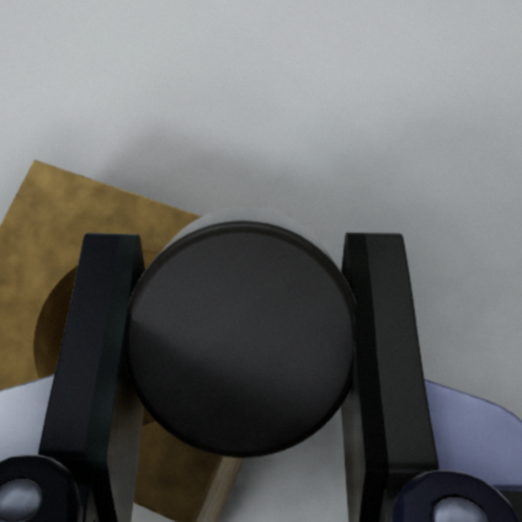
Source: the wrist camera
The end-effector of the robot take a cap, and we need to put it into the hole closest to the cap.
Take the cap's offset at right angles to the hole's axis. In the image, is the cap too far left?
No
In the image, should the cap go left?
Yes
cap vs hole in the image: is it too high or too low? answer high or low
high
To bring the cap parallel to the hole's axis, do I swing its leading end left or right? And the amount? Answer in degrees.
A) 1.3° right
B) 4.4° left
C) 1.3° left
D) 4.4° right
D
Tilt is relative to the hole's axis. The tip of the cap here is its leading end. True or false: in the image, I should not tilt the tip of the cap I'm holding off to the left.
True
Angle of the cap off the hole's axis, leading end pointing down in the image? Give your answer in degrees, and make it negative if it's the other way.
-25.7
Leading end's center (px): x=243, y=306
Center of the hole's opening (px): x=122, y=335
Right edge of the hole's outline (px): x=215, y=331
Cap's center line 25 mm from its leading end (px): x=241, y=336
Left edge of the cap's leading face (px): x=144, y=312
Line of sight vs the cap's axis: 8.7°
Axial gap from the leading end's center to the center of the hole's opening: 11.3 mm
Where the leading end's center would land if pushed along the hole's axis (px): x=250, y=325
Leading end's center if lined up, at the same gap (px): x=104, y=317
